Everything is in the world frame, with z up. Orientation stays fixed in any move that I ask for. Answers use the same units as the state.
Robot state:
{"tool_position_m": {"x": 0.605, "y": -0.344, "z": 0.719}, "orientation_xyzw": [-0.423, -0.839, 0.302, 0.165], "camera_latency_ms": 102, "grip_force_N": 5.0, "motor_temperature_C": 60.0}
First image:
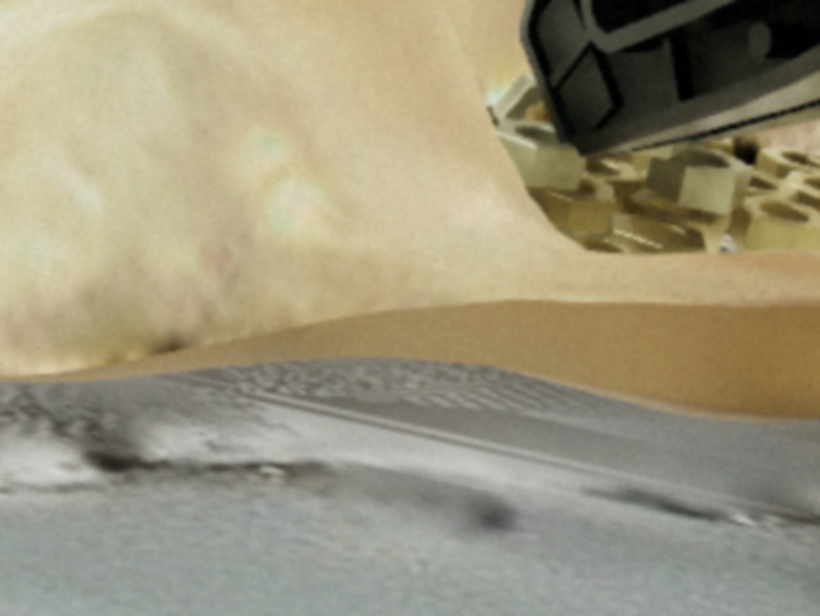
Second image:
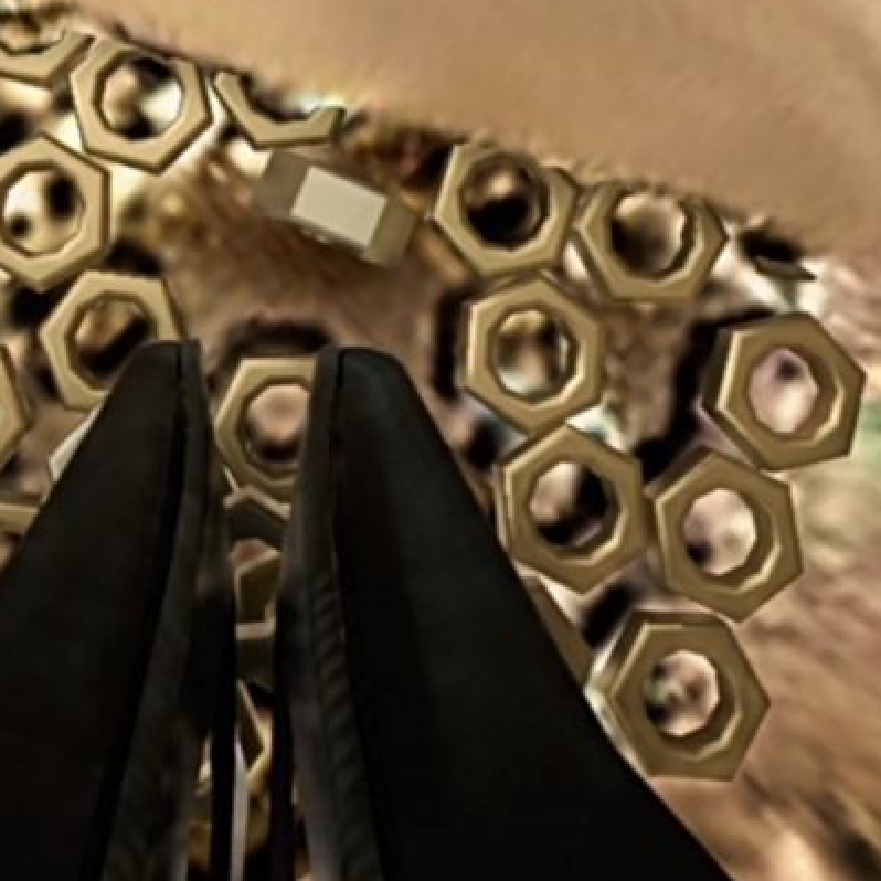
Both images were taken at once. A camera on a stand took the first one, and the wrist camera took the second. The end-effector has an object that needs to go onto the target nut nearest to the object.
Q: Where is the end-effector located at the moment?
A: {"x": 0.605, "y": -0.344, "z": 0.719}
